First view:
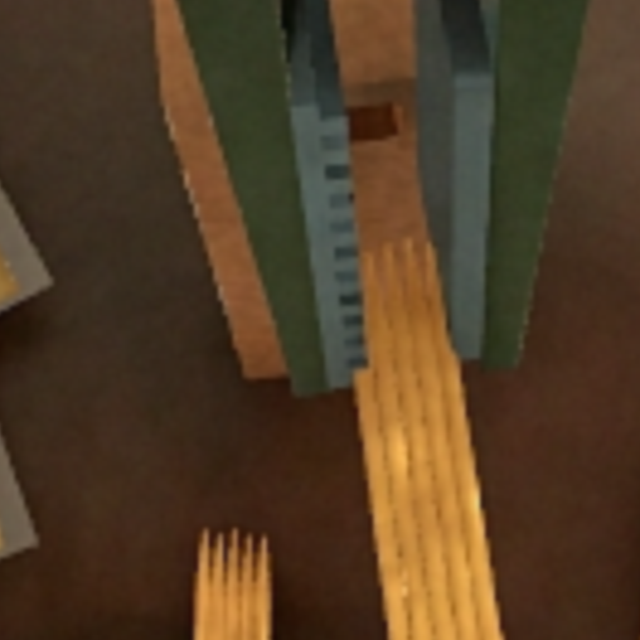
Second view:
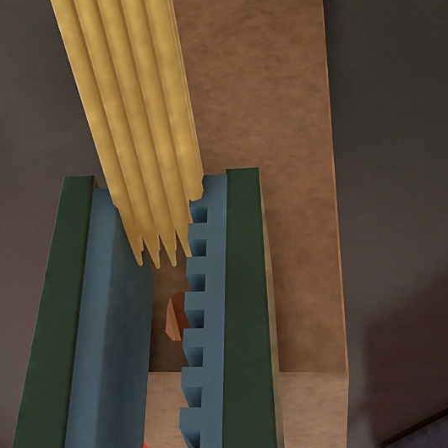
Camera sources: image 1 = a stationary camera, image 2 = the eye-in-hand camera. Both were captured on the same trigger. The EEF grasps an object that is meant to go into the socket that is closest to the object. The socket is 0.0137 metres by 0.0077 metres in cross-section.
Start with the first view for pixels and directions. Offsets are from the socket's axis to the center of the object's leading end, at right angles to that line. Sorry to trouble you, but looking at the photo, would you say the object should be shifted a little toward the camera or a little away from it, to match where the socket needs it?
away
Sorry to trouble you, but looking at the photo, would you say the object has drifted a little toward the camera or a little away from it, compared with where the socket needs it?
toward
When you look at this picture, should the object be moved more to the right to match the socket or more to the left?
left
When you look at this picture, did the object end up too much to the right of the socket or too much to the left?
right
